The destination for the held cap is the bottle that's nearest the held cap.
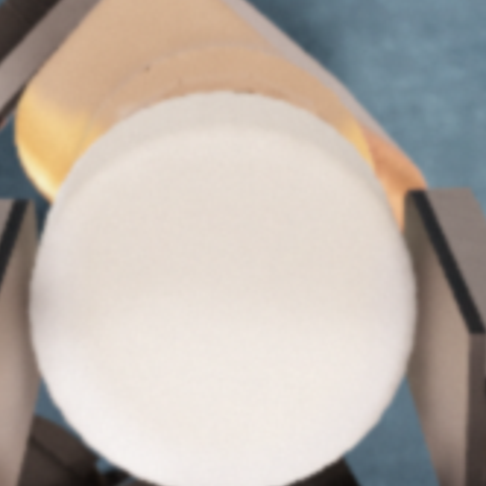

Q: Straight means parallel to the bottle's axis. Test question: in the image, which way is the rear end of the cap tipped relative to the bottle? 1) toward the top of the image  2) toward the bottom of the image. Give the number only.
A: 2
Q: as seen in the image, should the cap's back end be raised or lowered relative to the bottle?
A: it should be raised.
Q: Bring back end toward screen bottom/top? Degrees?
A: Toward screen top, 9°
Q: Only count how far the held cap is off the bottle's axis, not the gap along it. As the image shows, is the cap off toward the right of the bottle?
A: No
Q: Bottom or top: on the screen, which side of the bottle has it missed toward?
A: bottom
